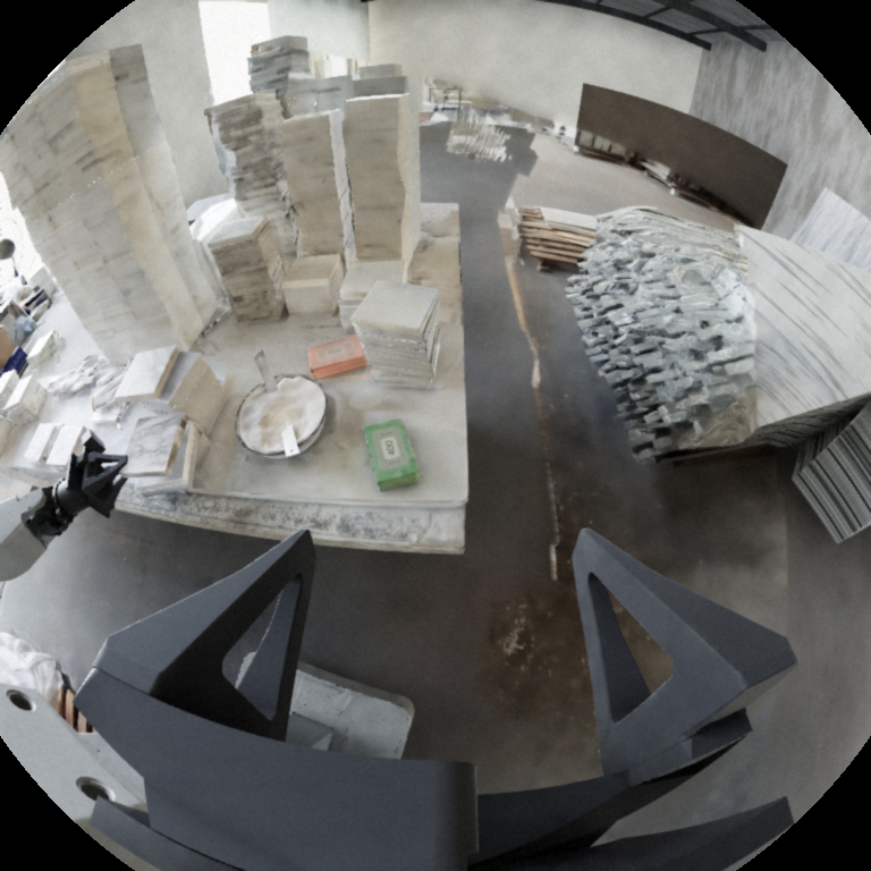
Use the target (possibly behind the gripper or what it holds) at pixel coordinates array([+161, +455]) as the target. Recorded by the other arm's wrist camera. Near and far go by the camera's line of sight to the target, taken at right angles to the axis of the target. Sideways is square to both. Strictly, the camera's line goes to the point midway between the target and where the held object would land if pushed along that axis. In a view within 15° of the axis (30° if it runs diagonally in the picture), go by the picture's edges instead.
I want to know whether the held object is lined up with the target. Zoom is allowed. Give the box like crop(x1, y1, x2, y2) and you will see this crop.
crop(90, 410, 210, 530)
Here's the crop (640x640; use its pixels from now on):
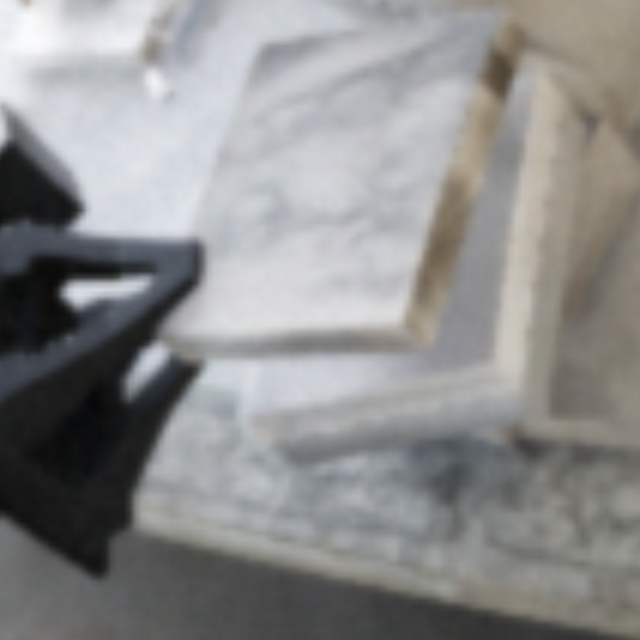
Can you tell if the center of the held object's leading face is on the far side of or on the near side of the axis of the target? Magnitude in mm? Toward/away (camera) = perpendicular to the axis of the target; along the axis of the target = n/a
Unclear from this view: probably between 17.0 mm to the near side and 4.0 mm to the near side. A closer look or another angle would help.
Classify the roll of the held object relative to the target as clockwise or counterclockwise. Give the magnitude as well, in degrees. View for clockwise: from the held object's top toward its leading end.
clockwise, 10°
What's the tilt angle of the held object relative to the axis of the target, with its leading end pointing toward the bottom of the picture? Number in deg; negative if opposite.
0
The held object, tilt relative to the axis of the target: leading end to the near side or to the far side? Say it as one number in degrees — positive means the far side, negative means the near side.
-1
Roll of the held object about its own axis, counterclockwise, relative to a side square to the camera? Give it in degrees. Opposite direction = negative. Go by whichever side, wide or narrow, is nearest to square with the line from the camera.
33
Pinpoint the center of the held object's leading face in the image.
(349,199)
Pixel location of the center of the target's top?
(383,242)
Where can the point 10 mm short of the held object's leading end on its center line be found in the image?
(330,179)
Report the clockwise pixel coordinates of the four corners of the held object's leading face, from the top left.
(285,70), (529,36), (432,352), (183,363)
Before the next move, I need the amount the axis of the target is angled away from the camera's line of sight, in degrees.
50°
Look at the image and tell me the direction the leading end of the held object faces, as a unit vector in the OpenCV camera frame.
[0.01, 0.56, 0.83]
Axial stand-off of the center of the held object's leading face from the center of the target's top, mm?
26.8 mm
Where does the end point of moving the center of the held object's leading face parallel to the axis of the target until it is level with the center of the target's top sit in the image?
(399,249)
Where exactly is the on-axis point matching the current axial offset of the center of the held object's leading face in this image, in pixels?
(333,192)
